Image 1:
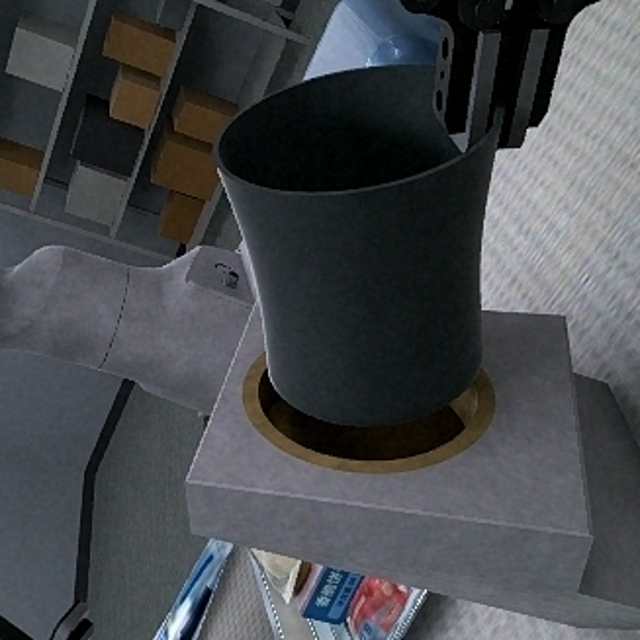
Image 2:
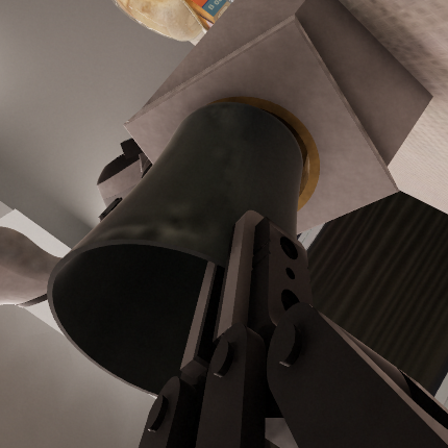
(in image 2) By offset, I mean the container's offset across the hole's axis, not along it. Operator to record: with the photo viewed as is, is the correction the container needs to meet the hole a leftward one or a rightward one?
Rightward
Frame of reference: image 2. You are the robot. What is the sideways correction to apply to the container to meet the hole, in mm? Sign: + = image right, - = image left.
+7 mm
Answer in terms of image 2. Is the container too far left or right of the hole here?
left
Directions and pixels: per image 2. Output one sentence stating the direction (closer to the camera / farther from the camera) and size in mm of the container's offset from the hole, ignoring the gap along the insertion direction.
The container is 8 mm closer to the camera.
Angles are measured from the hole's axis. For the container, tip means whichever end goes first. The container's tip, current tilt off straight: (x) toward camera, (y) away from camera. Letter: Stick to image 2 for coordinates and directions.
x
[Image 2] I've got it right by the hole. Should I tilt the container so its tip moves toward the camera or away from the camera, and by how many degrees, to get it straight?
Tip away from the camera, 8°
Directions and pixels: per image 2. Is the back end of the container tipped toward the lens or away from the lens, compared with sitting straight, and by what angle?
Away from the lens, 8°
